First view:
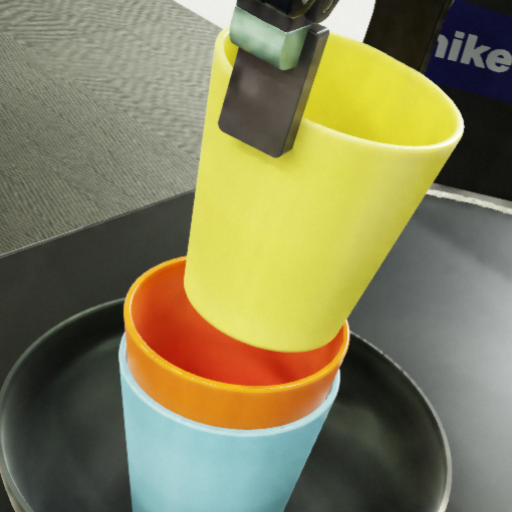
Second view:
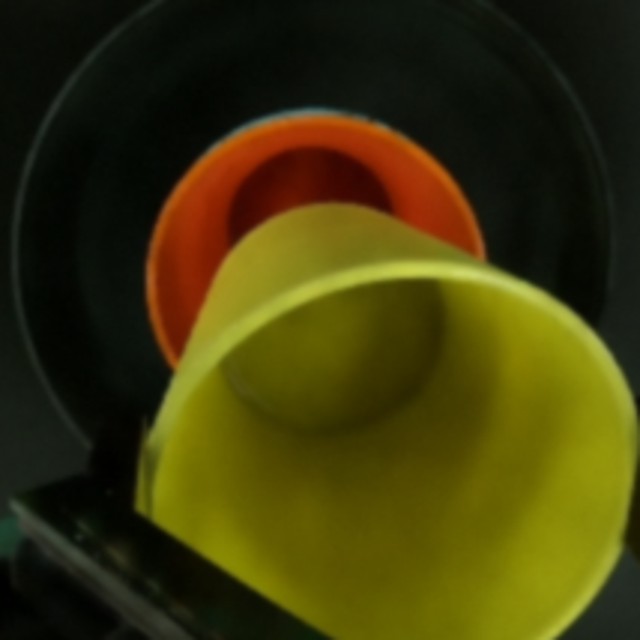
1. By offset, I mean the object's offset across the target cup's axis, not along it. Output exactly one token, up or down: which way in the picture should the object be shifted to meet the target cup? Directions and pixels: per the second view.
up

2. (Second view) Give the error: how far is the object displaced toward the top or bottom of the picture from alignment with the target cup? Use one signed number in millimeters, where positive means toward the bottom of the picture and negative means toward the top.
+6.3 mm

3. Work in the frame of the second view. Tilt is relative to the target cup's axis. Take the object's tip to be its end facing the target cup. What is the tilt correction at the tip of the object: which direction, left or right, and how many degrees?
Right, 6°

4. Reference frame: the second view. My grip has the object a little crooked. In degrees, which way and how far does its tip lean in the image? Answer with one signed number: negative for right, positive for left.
6°

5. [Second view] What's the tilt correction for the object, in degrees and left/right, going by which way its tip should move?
6° right

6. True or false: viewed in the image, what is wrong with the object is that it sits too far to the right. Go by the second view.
True

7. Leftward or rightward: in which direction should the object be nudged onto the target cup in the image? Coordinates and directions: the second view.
Leftward

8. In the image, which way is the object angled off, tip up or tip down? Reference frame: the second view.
Tip up
